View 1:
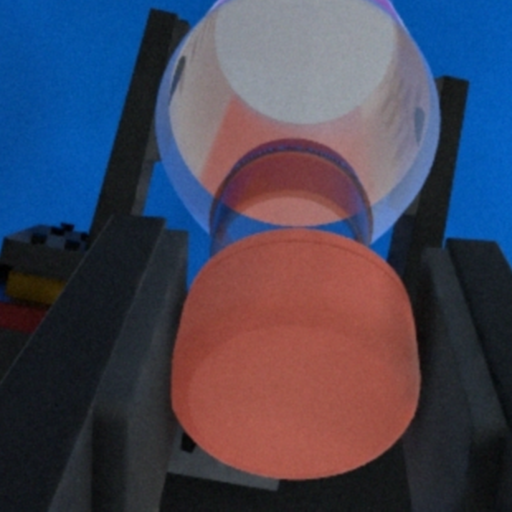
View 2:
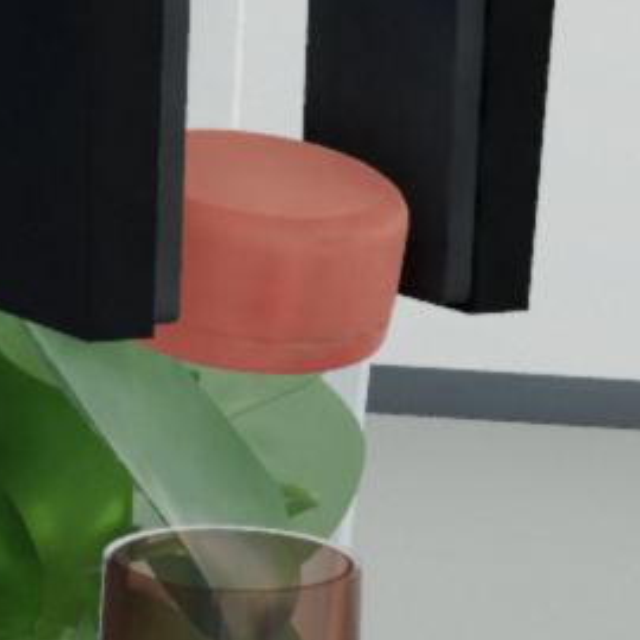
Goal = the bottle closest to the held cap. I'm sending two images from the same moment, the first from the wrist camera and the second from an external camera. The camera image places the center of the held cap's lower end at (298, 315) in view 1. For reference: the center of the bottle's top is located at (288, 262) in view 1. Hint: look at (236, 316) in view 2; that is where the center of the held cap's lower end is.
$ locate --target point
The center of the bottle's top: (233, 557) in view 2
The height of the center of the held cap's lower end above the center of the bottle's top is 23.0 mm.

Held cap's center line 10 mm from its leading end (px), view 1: (295, 372)
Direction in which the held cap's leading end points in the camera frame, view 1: [-0.01, -0.49, 0.87]
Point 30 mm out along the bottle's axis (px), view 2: (248, 254)
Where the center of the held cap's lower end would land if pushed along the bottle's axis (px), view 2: (224, 544)
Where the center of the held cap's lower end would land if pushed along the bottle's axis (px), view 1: (301, 237)
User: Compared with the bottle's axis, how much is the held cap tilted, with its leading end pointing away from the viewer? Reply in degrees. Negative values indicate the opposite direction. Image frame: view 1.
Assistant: -11.3
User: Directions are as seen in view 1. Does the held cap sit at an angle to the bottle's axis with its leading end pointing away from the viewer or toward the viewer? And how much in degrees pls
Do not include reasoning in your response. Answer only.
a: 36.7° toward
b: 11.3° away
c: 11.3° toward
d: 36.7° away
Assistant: c
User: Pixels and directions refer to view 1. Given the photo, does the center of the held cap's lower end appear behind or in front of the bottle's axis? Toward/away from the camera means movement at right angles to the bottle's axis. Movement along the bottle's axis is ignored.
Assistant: In front
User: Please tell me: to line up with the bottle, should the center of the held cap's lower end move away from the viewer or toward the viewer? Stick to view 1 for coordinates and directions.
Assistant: Away
